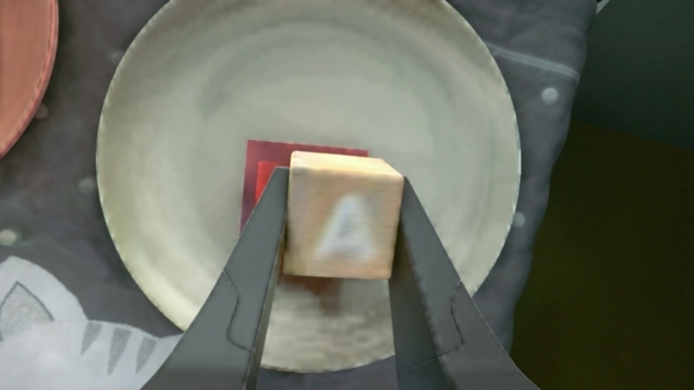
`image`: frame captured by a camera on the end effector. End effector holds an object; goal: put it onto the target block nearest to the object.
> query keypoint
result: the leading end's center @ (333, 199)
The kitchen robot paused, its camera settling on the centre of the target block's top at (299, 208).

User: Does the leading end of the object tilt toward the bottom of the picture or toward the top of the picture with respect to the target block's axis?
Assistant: Up
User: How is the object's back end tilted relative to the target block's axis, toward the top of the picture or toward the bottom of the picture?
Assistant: Down
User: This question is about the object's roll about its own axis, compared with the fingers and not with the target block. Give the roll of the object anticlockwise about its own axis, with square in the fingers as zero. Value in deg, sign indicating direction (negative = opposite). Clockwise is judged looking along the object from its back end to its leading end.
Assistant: -1
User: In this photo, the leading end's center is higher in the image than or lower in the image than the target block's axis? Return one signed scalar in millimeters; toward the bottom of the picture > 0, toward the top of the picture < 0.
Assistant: -3.6
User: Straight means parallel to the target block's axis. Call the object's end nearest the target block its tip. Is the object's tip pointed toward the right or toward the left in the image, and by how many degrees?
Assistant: Toward the left, 4°
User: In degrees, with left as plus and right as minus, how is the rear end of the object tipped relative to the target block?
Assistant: -4°
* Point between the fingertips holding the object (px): (333, 179)
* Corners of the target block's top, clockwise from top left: (258, 160), (347, 168), (340, 256), (251, 249)
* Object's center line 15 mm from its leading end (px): (338, 211)
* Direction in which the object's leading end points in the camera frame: [-0.11, -0.24, 0.97]
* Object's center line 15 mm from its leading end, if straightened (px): (334, 201)
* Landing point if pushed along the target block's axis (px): (333, 198)
